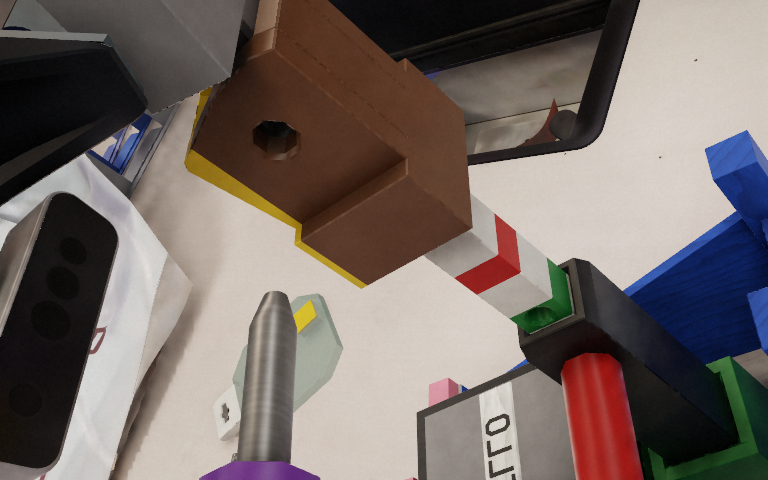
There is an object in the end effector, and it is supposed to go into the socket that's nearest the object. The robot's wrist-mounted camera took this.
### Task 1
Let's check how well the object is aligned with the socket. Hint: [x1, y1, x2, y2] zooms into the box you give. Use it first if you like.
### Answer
[90, 50, 520, 480]
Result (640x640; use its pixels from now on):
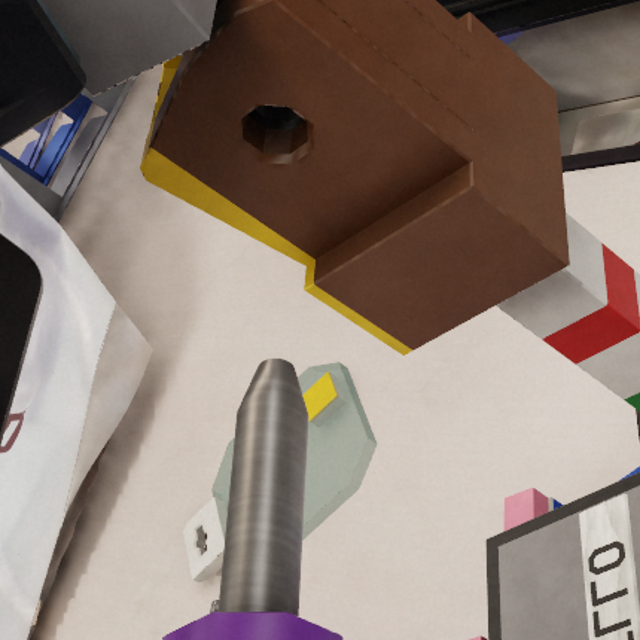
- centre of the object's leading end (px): (276, 367)
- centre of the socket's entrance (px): (274, 134)
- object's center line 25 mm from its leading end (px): (259, 595)
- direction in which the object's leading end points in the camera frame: [-0.02, -0.76, 0.65]
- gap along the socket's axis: 30.0 mm
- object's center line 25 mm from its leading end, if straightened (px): (252, 596)
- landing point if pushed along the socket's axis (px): (298, 158)
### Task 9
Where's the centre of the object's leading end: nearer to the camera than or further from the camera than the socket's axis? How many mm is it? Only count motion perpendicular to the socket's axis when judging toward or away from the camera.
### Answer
further, 3.3 mm
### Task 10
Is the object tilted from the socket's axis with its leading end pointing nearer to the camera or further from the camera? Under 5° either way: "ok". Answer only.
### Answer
ok
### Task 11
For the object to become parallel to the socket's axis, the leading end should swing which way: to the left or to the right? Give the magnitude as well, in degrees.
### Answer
right, 1°
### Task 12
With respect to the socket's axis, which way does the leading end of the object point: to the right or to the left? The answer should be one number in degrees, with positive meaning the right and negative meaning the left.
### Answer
-1
